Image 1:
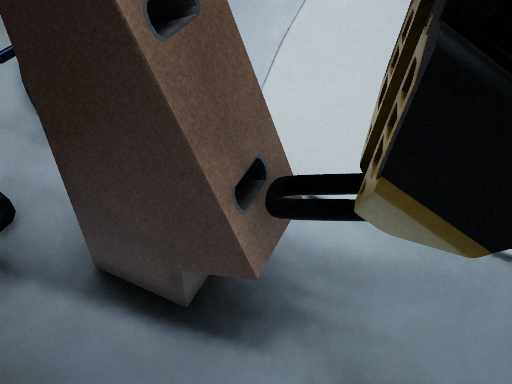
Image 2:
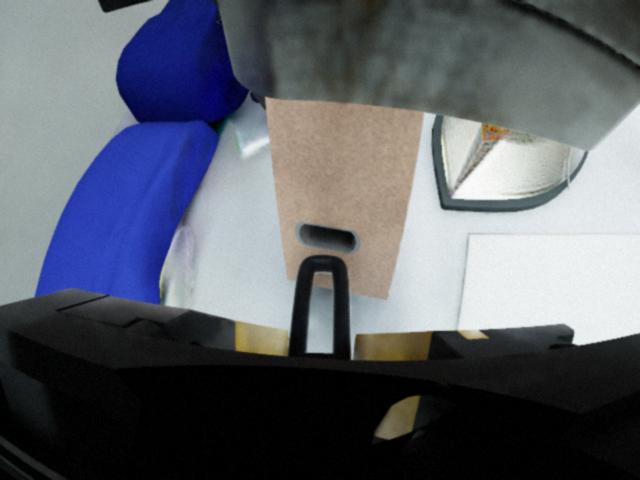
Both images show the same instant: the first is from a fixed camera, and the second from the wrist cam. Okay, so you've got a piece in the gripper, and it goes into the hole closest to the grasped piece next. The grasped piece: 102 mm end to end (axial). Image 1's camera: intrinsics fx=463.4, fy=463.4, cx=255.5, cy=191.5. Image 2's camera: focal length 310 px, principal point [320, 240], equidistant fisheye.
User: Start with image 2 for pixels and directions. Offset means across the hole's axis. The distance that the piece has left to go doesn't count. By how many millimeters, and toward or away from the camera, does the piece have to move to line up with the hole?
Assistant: 6.2 mm toward the camera.
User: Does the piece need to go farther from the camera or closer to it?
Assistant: Closer to the camera, by 6.2 mm.
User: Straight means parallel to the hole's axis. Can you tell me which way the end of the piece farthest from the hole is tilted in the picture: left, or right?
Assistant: Right
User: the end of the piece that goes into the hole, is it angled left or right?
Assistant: left
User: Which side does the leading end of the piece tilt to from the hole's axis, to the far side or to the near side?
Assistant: Near side
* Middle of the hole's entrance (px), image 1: [251, 183]
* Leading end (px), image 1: [266, 197]
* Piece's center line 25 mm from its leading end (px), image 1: [334, 197]
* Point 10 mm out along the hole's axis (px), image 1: [274, 183]
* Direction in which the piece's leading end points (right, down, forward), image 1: [-0.96, 0.01, 0.29]
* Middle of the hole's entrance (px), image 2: [327, 238]
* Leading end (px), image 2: [323, 257]
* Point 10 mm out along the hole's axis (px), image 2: [319, 256]
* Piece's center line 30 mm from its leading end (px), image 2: [320, 329]
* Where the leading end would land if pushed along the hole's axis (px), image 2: [326, 249]
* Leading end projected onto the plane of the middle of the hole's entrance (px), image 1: [257, 197]
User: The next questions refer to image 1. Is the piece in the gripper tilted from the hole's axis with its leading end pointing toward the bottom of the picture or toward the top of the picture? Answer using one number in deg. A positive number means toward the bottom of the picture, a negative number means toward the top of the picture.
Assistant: 1
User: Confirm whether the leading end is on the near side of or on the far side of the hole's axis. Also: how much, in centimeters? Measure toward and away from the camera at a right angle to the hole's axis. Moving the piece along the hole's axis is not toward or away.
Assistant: Far side, 0.38 cm
